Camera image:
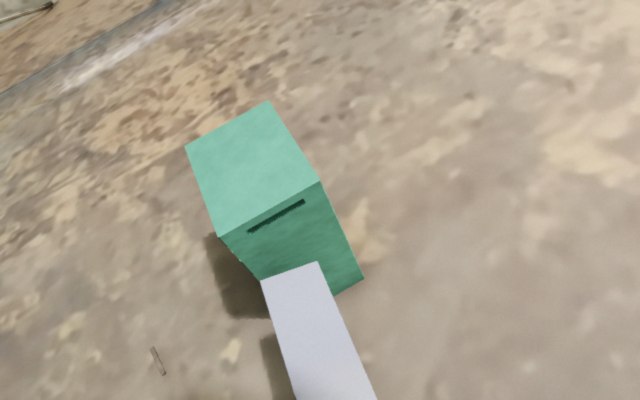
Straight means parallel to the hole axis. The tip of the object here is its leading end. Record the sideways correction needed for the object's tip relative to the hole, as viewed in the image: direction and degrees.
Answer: Left, 4°
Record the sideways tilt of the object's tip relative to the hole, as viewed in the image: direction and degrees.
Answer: Right, 4°
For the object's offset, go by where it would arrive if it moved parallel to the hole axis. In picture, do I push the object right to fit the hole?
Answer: Yes
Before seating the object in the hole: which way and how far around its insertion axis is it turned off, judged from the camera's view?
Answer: clockwise 13°
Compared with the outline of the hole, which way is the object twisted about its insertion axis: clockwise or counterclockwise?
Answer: It's twisted clockwise.
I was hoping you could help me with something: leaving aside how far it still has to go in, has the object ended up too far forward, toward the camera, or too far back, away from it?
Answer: back
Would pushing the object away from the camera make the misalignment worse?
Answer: Yes
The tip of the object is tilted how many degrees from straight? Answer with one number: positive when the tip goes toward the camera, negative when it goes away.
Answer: -2°
